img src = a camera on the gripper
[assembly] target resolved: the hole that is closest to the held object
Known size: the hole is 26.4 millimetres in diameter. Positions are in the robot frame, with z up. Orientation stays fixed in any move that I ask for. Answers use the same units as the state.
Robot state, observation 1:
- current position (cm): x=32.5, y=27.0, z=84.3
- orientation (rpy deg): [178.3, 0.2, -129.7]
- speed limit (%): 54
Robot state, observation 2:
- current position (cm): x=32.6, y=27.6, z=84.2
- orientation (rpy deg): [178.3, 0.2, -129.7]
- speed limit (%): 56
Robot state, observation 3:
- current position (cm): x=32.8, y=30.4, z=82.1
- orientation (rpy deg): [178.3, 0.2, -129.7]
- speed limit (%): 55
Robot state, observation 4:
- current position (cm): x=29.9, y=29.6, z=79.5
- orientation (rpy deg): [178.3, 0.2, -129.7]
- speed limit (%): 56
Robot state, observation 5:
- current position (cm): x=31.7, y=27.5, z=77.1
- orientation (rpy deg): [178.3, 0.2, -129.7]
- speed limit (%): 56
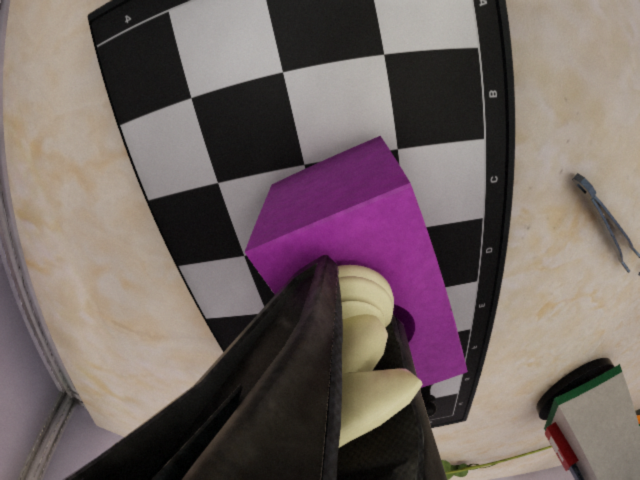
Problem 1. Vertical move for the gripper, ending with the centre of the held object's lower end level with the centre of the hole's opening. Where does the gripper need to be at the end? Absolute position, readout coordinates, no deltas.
x=31.7, y=27.5, z=76.8
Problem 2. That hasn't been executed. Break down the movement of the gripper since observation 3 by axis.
x=-1.1, y=-2.9, z=-5.0
